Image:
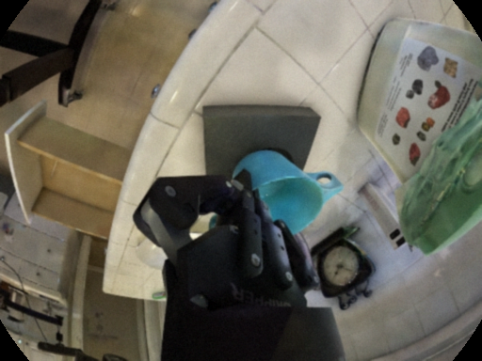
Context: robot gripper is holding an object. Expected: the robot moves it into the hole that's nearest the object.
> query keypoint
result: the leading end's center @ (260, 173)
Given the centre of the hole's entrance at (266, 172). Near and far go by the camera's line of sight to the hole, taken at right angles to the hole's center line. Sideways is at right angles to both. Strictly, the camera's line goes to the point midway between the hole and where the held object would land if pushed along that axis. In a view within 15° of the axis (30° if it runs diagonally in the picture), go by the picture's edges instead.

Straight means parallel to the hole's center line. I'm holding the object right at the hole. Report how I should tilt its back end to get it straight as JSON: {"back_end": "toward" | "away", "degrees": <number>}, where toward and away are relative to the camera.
{"back_end": "away", "degrees": 3}
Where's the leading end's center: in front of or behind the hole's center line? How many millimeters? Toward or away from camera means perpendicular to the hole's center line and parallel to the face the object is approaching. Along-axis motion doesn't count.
In front, 17 mm
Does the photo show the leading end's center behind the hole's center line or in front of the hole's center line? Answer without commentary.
In front
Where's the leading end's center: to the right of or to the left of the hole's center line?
Left
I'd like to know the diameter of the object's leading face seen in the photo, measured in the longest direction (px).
56 px
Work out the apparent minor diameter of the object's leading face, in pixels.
41 px
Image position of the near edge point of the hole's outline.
(257, 151)
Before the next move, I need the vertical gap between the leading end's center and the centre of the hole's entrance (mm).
14 mm
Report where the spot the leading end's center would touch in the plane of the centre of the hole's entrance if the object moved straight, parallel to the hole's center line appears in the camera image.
(257, 165)
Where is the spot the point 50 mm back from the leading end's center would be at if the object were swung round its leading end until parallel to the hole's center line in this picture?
(274, 206)
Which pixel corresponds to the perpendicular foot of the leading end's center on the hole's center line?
(270, 179)
